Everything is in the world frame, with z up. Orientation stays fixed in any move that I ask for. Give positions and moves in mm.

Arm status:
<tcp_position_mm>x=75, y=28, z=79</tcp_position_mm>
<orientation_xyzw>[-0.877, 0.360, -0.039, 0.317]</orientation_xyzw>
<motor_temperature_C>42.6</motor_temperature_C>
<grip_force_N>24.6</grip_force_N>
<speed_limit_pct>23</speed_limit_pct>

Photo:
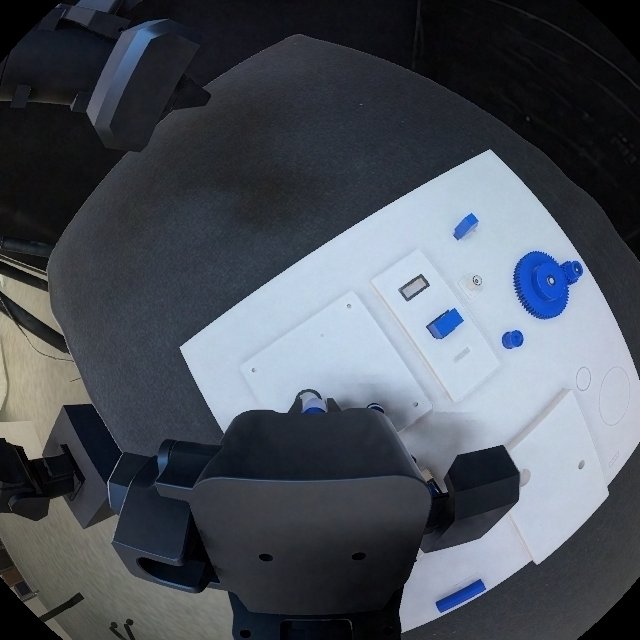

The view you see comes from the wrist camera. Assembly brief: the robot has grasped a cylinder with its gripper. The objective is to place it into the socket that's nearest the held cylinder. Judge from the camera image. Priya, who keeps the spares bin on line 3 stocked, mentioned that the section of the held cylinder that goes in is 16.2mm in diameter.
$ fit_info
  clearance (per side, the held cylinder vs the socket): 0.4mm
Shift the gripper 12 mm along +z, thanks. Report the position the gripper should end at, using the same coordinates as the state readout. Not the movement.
x=75, y=28, z=91
